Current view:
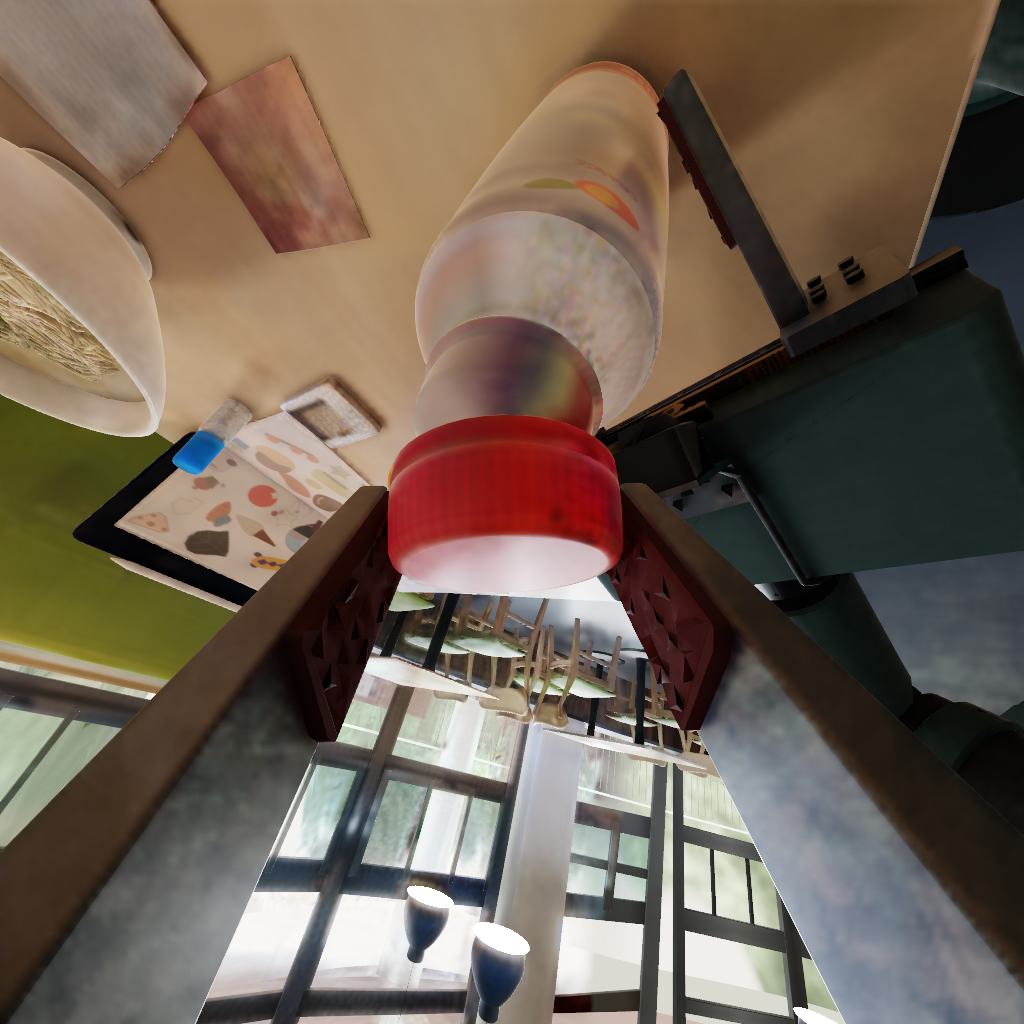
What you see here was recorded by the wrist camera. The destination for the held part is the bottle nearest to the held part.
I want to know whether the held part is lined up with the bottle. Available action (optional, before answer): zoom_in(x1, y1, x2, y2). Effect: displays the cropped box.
zoom_in(380, 230, 770, 620)
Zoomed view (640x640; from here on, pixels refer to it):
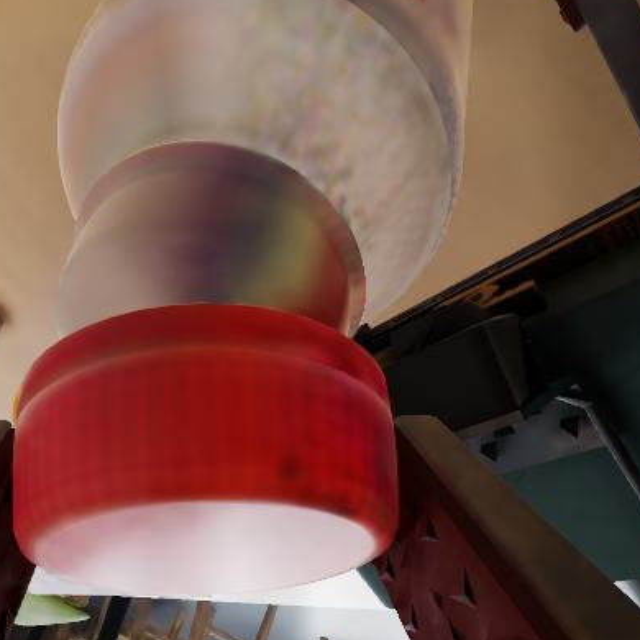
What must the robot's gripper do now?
Tilt the held part's rear end 16 degrees to the left and 5 degrees nearer to the camera, pivoting on its leading end. Move the held part 4 mm to the left and 1 mm further from the camera. Then slide it straight on.
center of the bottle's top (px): (192, 356)
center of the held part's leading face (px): (204, 414)
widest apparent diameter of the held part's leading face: 365 px
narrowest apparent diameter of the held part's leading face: 181 px
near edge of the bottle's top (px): (225, 242)
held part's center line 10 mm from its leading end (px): (206, 495)
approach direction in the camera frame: [0.23, -0.82, 0.53]
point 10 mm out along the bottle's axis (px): (170, 419)
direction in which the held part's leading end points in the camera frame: [-0.03, -0.91, 0.41]
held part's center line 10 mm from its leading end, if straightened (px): (182, 487)
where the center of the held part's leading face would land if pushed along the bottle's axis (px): (221, 361)
